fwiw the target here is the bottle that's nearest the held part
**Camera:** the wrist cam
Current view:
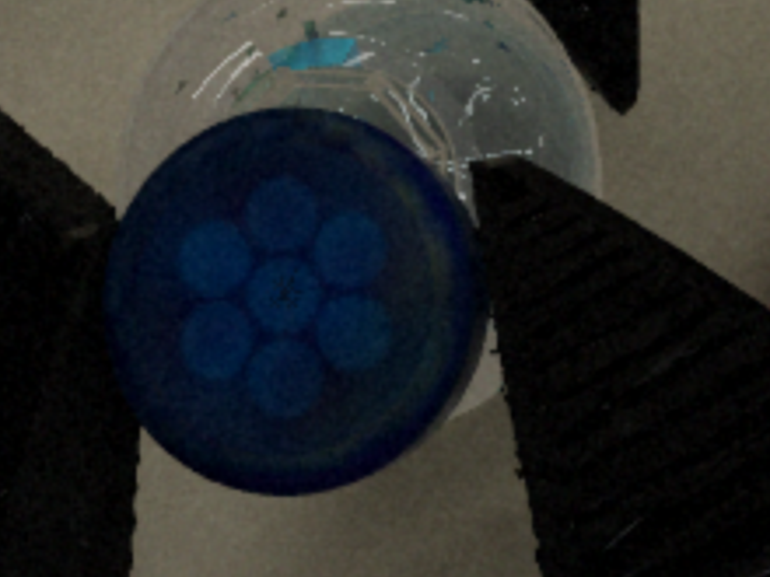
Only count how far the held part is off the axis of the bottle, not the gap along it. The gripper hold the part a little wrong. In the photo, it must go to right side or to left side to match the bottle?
Left side
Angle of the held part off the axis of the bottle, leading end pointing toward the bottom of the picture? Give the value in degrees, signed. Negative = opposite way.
6
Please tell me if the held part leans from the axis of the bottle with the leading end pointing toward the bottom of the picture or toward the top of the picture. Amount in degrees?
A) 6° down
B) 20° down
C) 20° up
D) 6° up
A
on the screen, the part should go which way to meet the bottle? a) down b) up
b
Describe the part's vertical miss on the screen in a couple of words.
Too far down
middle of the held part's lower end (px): [315, 296]
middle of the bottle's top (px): [316, 190]
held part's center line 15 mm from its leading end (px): [286, 295]
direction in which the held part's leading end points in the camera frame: [0.09, 0.27, 0.96]
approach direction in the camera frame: [0.07, 0.17, 0.98]
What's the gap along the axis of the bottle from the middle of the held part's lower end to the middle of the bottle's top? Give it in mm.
Can't tell exactly when looking along the axis: roughly 7 to 24 mm. A look from the side would settle it.
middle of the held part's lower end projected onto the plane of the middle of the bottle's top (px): [335, 283]
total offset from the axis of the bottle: 9.1 mm
